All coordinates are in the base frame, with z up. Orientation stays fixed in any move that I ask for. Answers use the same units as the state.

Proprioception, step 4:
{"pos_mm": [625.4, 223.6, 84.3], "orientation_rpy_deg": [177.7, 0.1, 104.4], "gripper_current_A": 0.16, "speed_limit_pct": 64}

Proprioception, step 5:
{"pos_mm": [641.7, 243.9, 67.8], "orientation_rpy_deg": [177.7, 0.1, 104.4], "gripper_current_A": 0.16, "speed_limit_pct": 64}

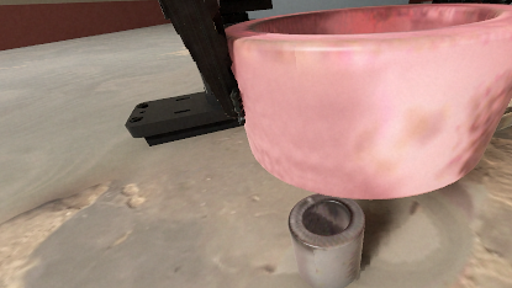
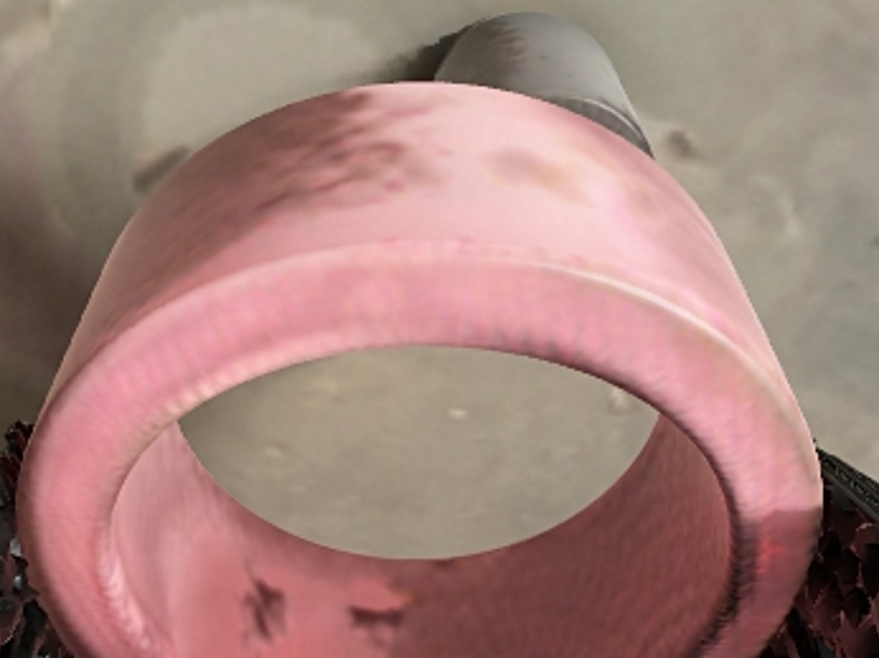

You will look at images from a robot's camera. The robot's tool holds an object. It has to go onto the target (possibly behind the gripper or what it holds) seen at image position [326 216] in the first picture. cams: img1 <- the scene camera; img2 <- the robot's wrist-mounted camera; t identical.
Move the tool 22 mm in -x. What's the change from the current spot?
[-22.0, 0.0, 0.0]

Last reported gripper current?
0.16 A

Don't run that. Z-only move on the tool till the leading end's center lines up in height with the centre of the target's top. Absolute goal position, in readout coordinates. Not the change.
[641.7, 243.9, 41.7]
